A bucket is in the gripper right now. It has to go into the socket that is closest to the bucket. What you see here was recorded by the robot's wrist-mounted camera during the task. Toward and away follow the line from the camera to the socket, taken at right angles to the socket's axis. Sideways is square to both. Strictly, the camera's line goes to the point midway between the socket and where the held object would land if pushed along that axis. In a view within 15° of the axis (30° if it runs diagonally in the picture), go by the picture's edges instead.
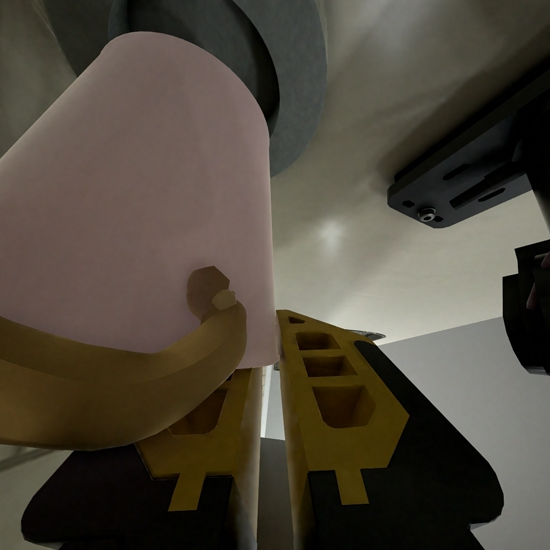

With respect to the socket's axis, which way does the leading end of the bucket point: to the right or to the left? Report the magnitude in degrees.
3° left
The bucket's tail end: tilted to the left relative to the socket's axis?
no
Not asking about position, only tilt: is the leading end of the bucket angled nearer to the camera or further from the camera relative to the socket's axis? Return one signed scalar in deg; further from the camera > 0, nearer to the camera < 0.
-7
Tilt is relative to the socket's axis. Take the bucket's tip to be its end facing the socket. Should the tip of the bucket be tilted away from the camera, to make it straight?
Yes
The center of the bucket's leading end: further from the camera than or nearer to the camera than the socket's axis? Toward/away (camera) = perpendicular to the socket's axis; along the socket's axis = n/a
nearer
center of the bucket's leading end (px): (192, 130)
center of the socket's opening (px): (201, 96)
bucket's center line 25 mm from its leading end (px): (179, 177)
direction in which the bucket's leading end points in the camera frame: [0.13, -0.96, 0.25]
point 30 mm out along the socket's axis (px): (186, 139)
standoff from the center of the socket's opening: 25 mm
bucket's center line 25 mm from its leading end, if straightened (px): (177, 172)
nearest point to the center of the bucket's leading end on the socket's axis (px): (188, 131)
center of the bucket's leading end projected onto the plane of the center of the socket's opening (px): (204, 94)
